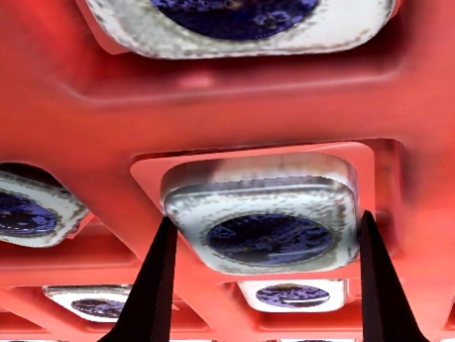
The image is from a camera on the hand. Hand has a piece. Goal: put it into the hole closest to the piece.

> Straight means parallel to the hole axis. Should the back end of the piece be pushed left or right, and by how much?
Left, 2°
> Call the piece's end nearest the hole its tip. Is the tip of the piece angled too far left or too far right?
Too far left
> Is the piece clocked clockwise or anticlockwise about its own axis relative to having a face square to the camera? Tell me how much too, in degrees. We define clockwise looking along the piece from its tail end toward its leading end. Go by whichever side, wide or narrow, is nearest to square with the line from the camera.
Anticlockwise, 11°
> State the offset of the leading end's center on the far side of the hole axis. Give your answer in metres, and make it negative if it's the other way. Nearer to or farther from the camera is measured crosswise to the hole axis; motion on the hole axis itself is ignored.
-0.0106
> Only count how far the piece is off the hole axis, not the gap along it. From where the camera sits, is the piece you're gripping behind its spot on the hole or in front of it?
In front
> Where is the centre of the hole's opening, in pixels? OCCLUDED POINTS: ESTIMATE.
(284, 215)
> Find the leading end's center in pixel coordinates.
(270, 199)
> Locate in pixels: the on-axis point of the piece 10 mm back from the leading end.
(269, 242)
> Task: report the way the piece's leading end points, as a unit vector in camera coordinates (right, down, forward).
[0.00, -0.87, 0.49]
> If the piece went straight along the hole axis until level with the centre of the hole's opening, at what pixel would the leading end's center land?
(270, 193)
